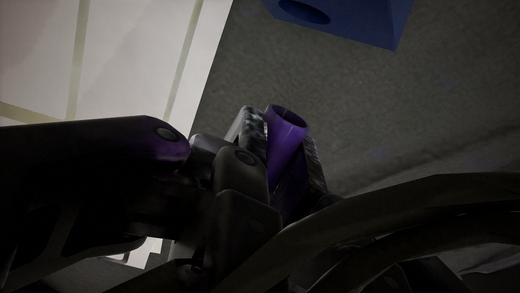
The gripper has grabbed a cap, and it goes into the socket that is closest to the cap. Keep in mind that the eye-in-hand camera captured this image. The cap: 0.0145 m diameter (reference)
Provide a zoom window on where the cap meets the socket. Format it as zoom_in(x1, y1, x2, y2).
zoom_in(150, 0, 400, 250)
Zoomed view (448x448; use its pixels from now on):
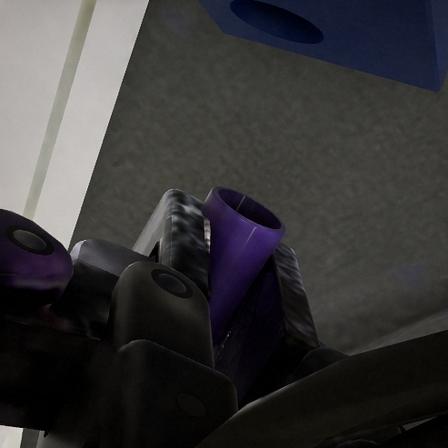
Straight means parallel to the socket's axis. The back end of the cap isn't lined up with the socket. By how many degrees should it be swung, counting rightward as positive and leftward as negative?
+9°
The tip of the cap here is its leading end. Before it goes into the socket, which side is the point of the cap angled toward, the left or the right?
It's angled toward the right.
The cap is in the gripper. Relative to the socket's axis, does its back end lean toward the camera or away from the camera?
away
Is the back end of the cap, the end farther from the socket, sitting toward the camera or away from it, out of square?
Away from it
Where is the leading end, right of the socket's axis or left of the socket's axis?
right
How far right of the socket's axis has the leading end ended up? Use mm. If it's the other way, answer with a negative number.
6.8
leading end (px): [250, 208]
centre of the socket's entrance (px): [276, 22]
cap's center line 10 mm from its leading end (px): [221, 257]
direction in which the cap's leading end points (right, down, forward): [0.47, -0.81, -0.34]
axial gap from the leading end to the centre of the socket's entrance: 31.0 mm
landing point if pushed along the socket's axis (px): [315, 34]
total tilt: 21°
